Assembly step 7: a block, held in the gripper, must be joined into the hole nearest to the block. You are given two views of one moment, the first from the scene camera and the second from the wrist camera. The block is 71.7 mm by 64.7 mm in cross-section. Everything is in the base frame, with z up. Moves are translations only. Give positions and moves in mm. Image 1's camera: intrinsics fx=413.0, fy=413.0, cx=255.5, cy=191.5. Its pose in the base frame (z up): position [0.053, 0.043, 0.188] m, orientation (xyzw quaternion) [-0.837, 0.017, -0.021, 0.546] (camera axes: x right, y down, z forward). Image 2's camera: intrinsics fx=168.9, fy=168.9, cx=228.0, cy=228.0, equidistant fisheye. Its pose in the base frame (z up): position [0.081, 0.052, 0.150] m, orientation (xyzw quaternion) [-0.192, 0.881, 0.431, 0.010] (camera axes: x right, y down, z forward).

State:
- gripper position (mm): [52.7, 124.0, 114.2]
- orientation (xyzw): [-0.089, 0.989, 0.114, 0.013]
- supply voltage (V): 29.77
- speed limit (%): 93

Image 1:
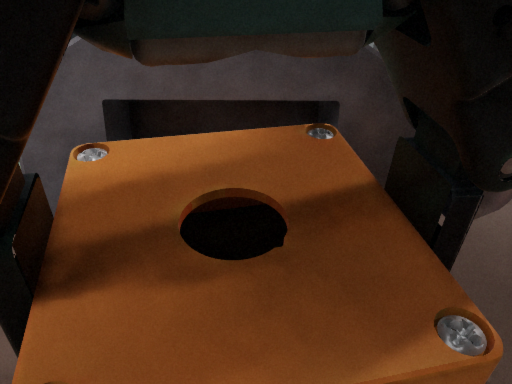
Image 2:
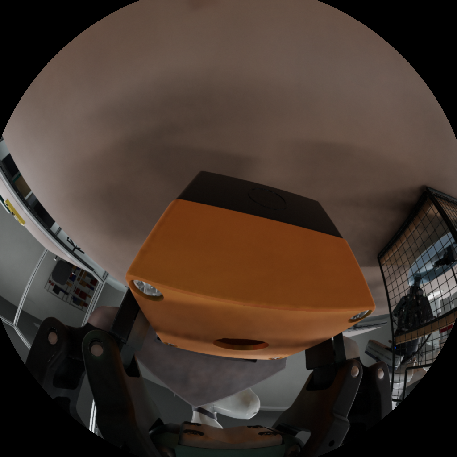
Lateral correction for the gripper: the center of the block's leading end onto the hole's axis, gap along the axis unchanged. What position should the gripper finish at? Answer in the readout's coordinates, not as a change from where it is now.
[55.7, 124.0, 114.0]
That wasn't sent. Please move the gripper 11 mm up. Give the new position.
[52.7, 124.0, 125.2]
